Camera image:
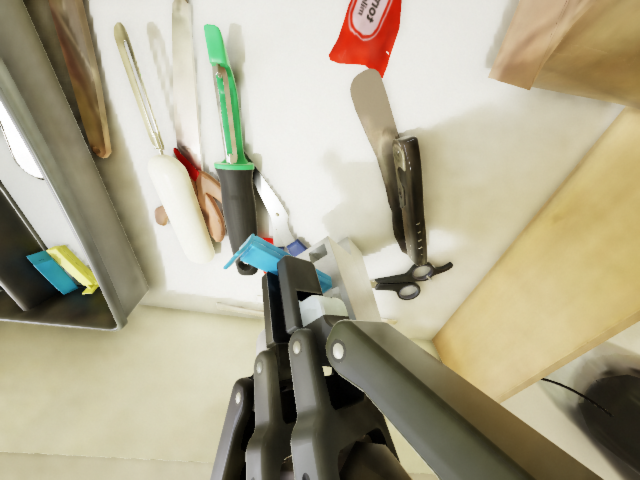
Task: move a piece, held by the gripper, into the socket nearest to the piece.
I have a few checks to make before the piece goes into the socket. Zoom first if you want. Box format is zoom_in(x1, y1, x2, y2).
zoom_in(260, 230, 370, 340)
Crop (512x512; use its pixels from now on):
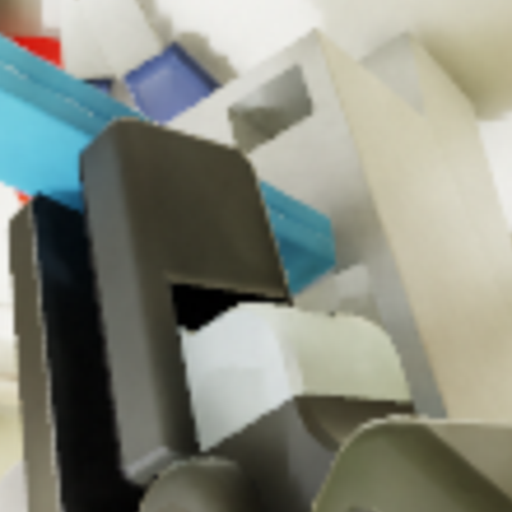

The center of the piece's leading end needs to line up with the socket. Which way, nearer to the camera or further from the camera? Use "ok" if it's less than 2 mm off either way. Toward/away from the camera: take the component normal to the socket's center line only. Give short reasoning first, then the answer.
Leading end at (302, 264), socket at (327, 321)
Gap along the axis ≈ 4.8 mm
Pushed straight in, it lands at (321, 273)
Its miss has a component of 24.2 px further from the camera
Scale that way ≈ 5.92 px/mm
Offset = 24.2 / 5.92 = 4.1 mm
So: nearer

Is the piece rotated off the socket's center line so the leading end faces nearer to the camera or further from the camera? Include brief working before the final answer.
If it were straight, the piece would be seen about 37° from end-on
It's seen about 52° from end-on
Its back end leans 52 - 37 = 15° further from the camera, so its leading end points nearer to the camera
So: nearer
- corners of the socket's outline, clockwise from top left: (273, 308), (363, 260), (386, 334), (291, 382)
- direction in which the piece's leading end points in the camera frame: [0.73, 0.48, 0.49]
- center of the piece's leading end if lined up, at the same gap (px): (308, 313)
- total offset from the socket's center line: 6.9 mm
